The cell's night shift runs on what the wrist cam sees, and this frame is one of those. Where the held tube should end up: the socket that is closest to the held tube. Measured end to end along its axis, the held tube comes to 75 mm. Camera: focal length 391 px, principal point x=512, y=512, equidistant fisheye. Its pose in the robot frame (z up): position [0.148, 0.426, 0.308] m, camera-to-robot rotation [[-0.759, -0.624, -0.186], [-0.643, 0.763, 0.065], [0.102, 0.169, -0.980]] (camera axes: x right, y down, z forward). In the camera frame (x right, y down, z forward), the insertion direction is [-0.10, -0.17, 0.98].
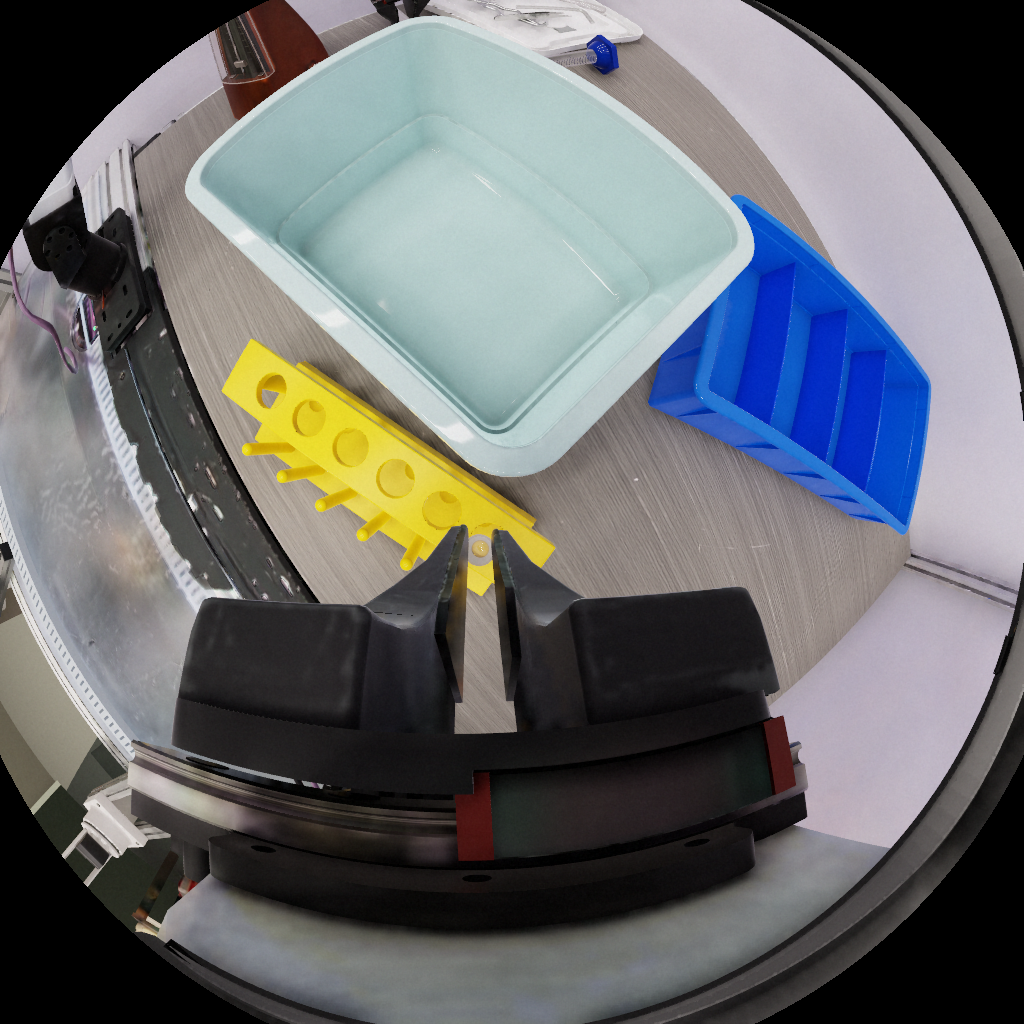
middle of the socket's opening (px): x=488, y=541
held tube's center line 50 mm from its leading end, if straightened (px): x=483, y=578

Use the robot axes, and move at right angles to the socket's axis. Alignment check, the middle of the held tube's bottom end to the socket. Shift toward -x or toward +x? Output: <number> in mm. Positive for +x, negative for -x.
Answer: -1.5
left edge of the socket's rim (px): x=469, y=542
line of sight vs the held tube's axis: 1°

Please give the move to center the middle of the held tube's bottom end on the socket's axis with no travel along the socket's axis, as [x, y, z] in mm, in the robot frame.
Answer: [-1.5, -5.8, 0.0]

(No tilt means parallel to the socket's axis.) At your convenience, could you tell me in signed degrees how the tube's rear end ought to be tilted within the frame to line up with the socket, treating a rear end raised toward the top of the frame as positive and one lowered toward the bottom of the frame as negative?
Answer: -15°

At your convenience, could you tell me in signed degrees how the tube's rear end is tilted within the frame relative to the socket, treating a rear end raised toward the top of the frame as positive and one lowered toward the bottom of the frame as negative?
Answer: +15°
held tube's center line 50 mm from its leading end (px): x=479, y=549

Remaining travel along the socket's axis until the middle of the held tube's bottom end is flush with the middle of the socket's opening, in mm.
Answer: Hard to tell when looking along the axis: roughly 0 to 17 mm. A side view would help.
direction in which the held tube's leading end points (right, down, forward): [-0.07, 0.09, 0.99]

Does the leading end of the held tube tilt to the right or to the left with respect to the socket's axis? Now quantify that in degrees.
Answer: right, 1°

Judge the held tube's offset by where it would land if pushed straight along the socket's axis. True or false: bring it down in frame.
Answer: False
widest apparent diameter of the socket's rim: 38 px
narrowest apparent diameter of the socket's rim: 37 px

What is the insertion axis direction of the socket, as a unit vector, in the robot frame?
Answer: [0.00, 0.00, -1.00]
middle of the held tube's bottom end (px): x=480, y=548
